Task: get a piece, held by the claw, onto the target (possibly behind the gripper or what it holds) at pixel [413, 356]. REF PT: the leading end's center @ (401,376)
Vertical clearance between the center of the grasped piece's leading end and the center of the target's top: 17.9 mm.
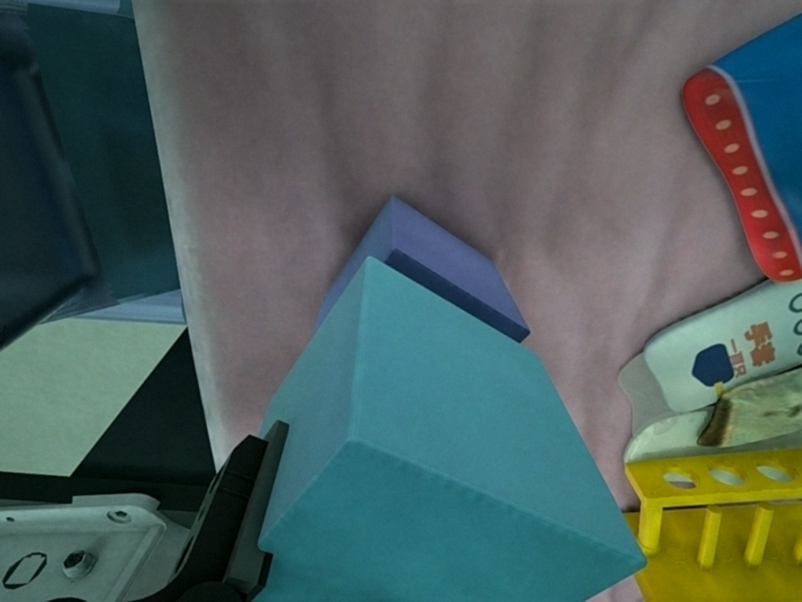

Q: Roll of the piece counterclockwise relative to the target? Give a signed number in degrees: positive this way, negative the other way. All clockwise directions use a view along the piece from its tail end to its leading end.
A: 0
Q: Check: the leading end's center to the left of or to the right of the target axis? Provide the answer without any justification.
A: left
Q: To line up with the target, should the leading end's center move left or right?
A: right
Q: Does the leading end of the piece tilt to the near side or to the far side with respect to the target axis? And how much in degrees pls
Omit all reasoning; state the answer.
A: 0°
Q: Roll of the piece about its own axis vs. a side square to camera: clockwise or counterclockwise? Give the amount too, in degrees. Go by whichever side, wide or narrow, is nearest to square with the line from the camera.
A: clockwise, 36°
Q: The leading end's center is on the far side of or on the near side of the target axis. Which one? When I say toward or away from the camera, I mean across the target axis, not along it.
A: near side
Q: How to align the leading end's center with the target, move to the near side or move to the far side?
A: far side
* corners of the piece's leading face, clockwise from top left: (368,253), (538,353), (423,464), (270,399)
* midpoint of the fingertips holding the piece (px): (386,490)
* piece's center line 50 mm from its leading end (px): (407,507)
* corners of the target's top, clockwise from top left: (393,246), (533,332), (427,436), (299,378)
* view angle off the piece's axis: 41°
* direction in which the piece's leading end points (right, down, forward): [-0.03, -0.50, 0.86]
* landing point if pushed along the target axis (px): (399,347)
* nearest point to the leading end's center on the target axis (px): (415,386)
